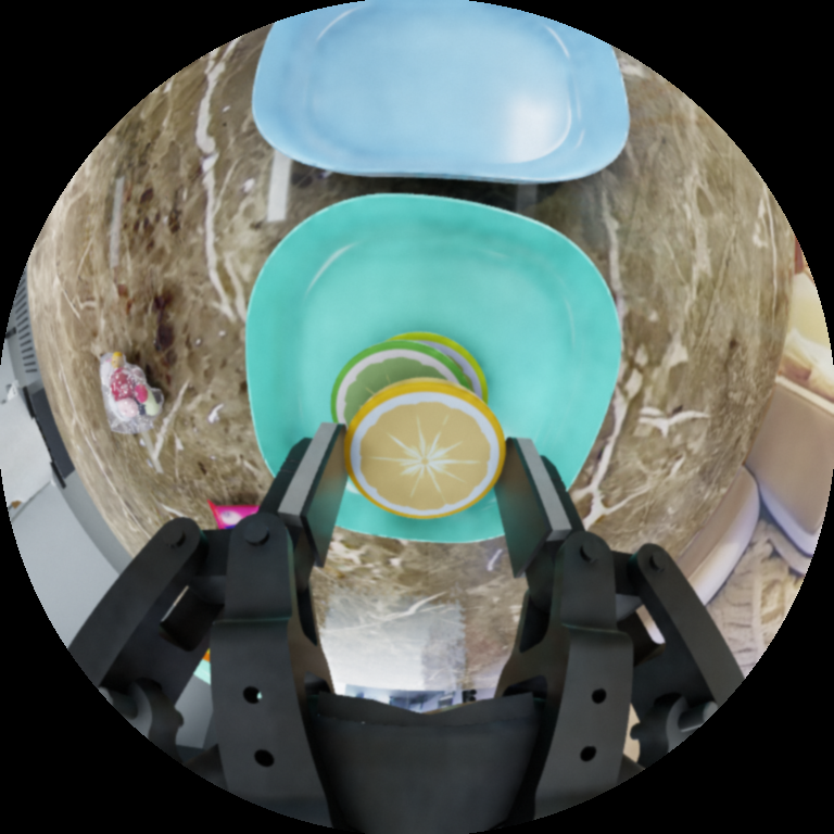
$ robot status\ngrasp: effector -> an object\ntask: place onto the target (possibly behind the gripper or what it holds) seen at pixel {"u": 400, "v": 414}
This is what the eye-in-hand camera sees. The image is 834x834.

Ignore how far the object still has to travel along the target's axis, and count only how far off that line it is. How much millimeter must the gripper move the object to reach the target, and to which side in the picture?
8.9 mm to the left
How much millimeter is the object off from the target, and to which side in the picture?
8.9 mm to the right
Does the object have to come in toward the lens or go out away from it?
in
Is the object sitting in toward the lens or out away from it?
out
